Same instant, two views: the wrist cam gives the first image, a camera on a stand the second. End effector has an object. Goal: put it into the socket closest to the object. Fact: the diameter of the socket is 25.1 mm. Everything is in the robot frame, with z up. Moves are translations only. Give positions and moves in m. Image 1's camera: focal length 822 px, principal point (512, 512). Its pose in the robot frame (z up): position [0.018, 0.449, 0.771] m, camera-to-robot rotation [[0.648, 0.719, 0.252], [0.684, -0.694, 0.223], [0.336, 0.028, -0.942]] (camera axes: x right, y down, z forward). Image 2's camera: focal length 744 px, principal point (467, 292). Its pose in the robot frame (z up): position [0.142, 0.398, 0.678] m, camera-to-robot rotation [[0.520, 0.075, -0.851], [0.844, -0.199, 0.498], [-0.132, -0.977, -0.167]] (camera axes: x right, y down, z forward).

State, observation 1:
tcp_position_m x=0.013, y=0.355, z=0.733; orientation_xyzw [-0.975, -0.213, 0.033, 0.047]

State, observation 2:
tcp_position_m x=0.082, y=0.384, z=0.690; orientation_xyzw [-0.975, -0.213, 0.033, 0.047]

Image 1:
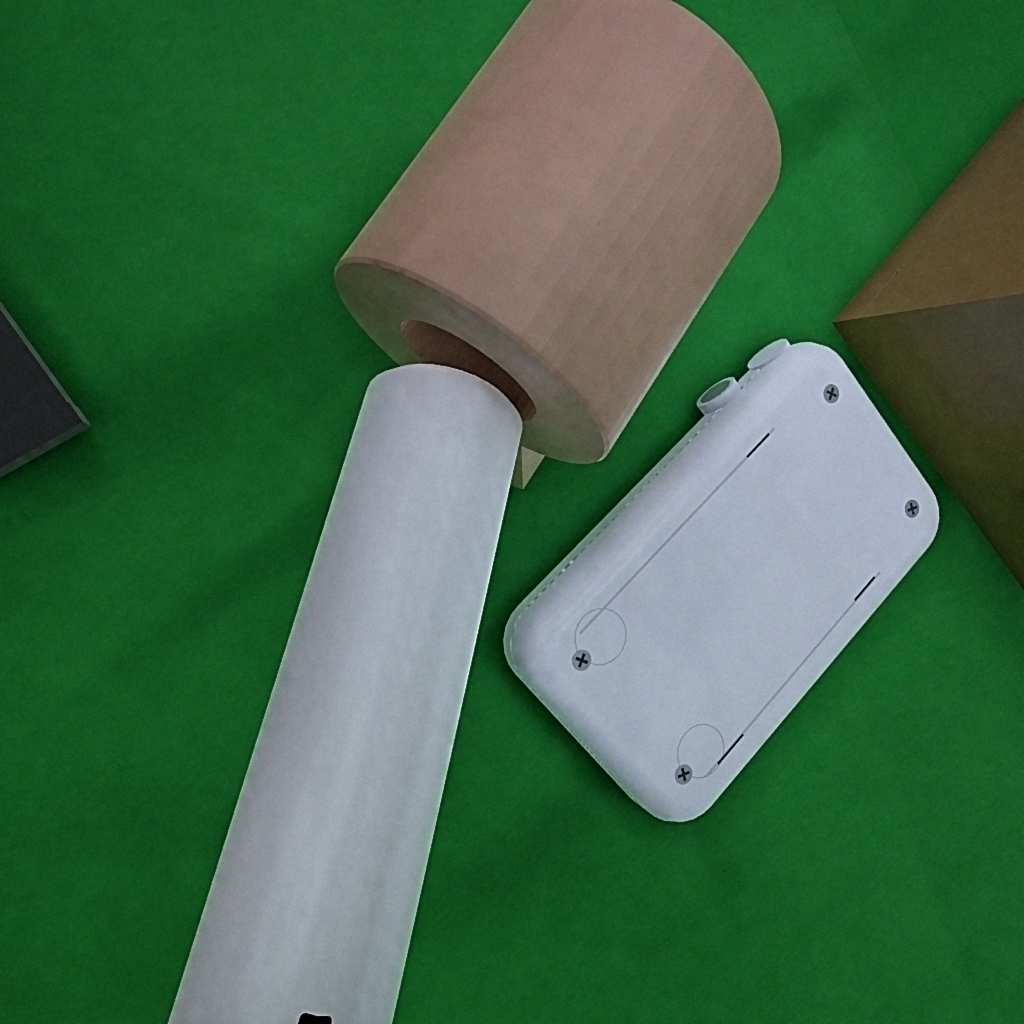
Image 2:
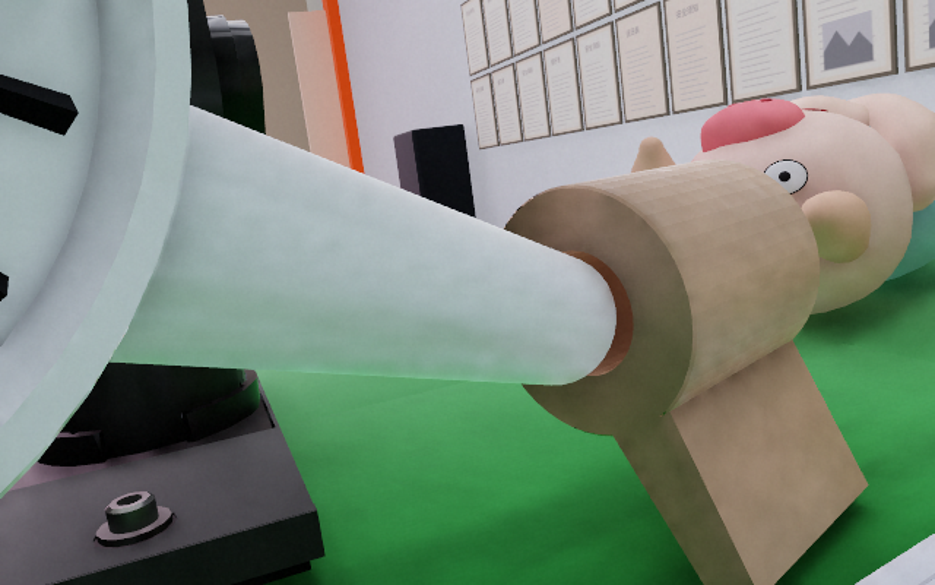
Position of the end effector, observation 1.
x=0.013, y=0.355, z=0.733
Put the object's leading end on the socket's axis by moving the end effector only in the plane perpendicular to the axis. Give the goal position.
x=0.082, y=0.384, z=0.690
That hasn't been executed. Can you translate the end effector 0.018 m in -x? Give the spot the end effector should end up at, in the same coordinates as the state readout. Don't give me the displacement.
x=0.064, y=0.384, z=0.690
